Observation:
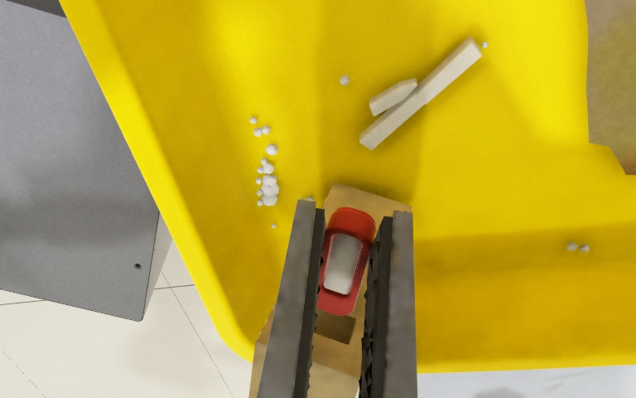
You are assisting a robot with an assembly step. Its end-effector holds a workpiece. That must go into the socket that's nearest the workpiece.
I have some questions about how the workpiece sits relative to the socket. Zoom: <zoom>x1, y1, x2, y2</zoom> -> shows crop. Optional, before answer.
<zoom>230, 188, 440, 398</zoom>
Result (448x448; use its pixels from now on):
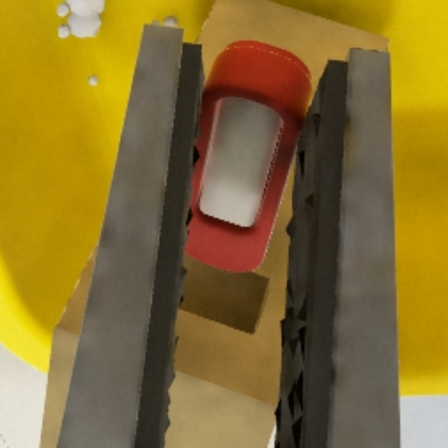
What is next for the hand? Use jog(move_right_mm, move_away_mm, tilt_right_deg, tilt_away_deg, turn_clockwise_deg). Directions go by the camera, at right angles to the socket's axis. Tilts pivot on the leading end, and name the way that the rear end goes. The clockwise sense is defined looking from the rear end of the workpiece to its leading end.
jog(0.5, 1.8, 0, 9, 2)
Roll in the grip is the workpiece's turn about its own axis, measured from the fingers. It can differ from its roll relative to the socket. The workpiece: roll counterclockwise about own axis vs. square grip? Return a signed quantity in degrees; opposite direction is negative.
-11.9
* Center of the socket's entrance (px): (213, 289)
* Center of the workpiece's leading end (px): (220, 245)
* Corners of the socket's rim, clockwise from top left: (174, 245), (273, 279), (255, 335), (151, 299)
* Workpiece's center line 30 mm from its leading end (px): (252, 112)
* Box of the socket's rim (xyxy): [151, 245, 273, 335]
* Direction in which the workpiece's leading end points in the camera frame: [-0.10, 0.64, 0.76]
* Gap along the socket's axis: 11.8 mm
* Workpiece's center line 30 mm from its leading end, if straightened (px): (260, 84)
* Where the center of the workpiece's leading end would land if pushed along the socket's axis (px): (207, 298)
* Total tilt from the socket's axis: 8.9°
